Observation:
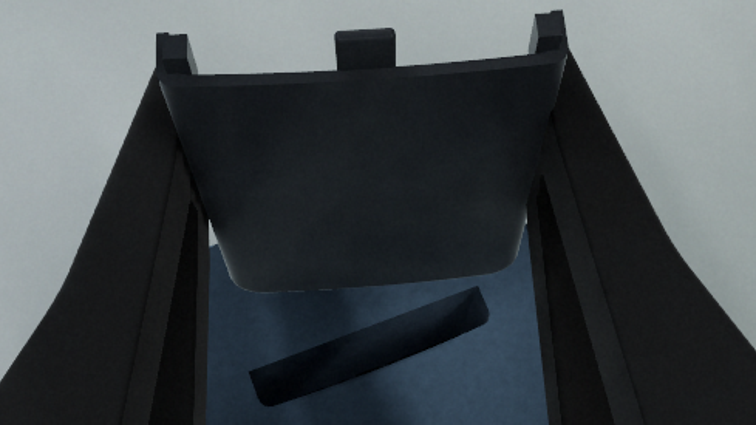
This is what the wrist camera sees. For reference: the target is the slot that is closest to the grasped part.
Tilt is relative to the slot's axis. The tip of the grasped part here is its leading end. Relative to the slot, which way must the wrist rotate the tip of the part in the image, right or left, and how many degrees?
Left, 3 degrees
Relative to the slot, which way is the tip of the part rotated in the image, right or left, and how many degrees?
Right, 3 degrees
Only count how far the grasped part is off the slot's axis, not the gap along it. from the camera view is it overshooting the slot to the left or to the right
to the left
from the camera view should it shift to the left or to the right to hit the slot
to the right
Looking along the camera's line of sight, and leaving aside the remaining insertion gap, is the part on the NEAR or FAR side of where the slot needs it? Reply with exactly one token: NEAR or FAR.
FAR
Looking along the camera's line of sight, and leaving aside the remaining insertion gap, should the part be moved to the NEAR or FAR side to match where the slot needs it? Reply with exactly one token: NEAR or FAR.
NEAR
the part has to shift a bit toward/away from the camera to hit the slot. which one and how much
toward, 3 mm
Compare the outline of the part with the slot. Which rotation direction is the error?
Clockwise
